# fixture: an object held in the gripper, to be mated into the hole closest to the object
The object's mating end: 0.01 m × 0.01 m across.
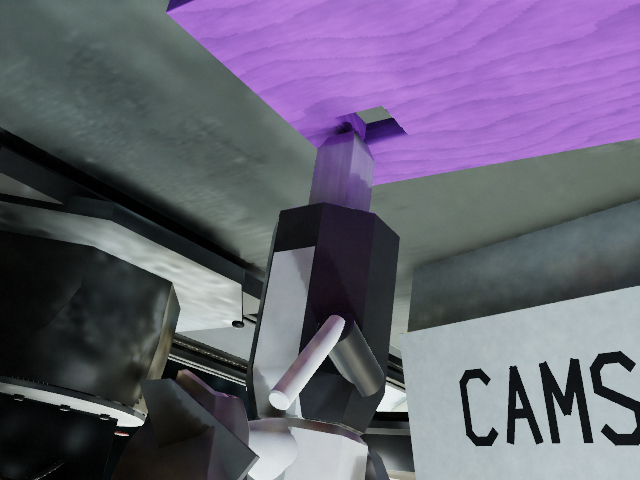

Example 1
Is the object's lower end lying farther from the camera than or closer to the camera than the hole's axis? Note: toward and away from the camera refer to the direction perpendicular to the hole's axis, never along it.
Farther
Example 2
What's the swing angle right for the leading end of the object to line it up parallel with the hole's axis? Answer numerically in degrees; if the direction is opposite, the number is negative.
1
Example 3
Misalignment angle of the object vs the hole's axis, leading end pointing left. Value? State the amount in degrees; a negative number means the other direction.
1
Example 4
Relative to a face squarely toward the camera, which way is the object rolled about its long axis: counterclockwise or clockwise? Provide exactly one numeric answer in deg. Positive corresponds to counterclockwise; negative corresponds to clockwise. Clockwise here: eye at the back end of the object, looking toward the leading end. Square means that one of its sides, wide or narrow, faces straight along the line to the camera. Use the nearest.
36
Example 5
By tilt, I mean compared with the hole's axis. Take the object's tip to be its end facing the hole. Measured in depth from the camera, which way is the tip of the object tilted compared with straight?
Away from the camera
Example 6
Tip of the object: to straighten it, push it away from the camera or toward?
Toward
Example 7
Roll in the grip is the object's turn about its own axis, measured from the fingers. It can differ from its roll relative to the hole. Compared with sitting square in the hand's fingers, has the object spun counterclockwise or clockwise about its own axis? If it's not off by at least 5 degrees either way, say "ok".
ok
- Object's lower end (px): (348, 141)
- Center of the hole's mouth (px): (372, 126)
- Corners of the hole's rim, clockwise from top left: (337, 118), (381, 107), (406, 135), (363, 144)
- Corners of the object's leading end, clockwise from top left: (324, 136), (354, 128), (372, 147), (342, 154)
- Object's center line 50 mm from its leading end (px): (318, 348)
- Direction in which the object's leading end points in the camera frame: [0.14, -0.89, 0.43]
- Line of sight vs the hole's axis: 57 degrees
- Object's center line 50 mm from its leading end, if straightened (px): (315, 350)
